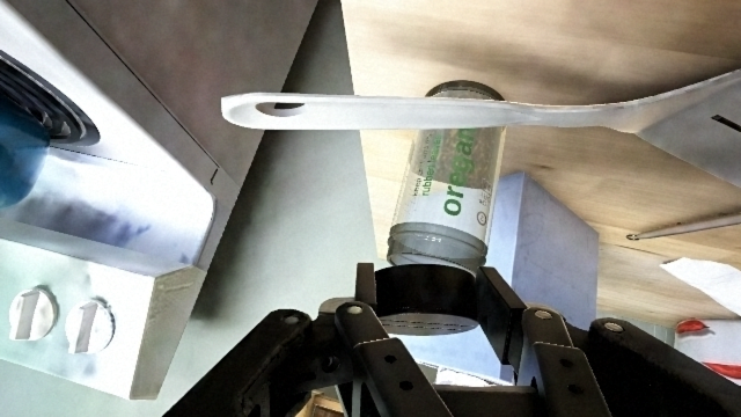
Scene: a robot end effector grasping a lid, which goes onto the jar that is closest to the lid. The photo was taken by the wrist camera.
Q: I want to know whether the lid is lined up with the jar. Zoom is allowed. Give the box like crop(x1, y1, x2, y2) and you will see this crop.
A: crop(350, 190, 560, 400)
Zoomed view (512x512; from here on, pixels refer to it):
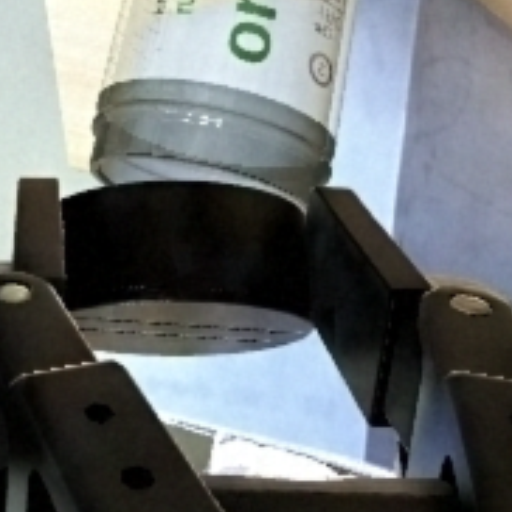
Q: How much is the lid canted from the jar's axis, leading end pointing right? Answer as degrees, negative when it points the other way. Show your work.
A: Leading end at (169, 224)
10 mm back along its center line: (171, 278)
If it were straight, that would be at (158, 277)
The difference has a component of 12.9 px right
At about 5.55 px/mm, that's 12.9 / 5.55 = 2.3 mm
Its rear end leans asin(2.3 / 10) = 13° that way, so its leading end points left
Answer: -13
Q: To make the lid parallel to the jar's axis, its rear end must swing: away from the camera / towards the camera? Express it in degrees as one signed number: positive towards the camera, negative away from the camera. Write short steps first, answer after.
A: If it were straight, the lid would be seen about 78° from end-on
It's seen about 73° from end-on
Its rear end leans 78 - 73 = 5° towards the camera, so its leading end points away from the camera
Answer: -5
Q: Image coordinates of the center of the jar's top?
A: (199, 195)
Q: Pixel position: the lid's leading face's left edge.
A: (38, 223)
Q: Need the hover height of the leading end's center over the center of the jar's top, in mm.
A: 7.6 mm
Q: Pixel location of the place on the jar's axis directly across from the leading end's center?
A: (191, 233)
